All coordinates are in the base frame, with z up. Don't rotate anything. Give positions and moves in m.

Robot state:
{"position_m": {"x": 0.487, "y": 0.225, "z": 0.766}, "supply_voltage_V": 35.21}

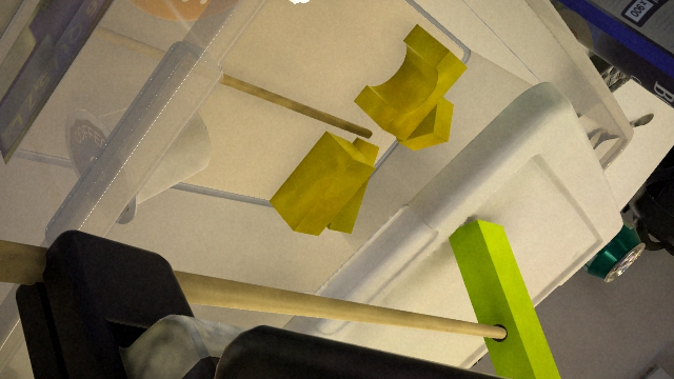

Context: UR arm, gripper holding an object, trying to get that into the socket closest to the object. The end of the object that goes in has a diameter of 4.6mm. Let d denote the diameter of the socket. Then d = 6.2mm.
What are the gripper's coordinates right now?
{"x": 0.487, "y": 0.225, "z": 0.766}
